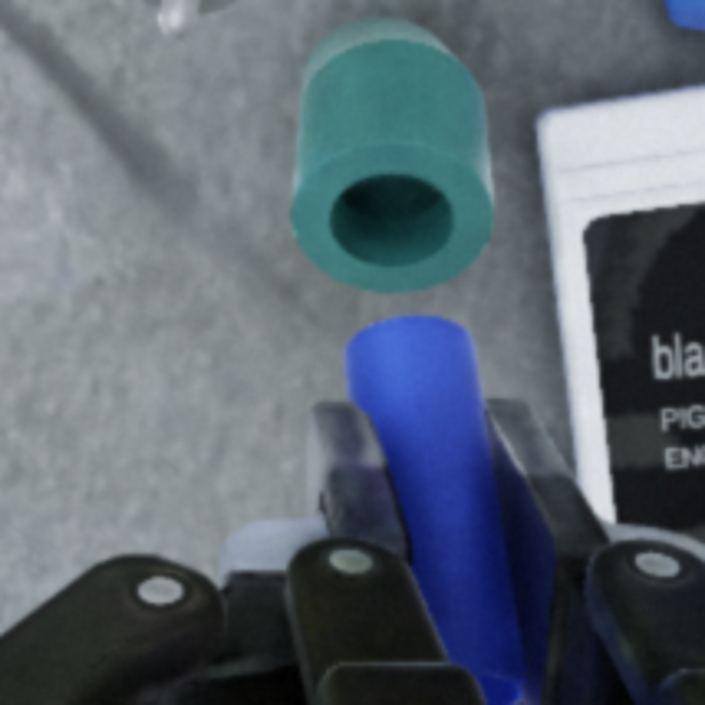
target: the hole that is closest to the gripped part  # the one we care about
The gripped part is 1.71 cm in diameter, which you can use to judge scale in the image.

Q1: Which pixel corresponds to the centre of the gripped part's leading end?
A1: [408, 350]

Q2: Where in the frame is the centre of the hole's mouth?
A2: [391, 221]

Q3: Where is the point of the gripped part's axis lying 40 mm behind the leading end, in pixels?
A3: [453, 652]

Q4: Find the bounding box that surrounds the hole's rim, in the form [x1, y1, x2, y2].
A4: [330, 174, 454, 266]

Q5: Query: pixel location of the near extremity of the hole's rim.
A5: [390, 173]

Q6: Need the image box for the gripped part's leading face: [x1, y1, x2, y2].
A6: [342, 313, 474, 384]

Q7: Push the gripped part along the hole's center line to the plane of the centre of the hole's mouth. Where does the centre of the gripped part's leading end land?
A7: [406, 212]

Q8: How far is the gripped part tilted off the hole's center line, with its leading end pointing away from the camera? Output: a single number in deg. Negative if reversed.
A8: -11

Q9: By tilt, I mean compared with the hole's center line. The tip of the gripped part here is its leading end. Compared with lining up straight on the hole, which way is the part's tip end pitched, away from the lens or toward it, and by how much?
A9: Toward the lens, 11°

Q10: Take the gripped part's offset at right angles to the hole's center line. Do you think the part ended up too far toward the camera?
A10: Yes

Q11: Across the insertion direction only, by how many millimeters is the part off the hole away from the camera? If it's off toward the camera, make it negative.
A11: -1.9 mm

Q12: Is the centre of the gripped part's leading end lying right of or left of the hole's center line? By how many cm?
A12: right, 0.22 cm

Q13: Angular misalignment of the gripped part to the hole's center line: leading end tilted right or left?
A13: left

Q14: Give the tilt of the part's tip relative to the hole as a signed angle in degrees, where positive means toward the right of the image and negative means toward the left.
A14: -7°
